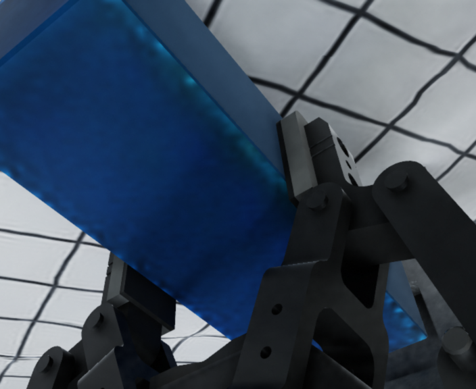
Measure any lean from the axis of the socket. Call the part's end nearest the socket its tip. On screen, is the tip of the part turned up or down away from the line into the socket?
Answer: down

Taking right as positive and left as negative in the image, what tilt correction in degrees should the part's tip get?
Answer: -7°

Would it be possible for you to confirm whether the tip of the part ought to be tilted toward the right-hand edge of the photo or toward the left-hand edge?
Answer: It ought to be tilted toward the left-hand edge.
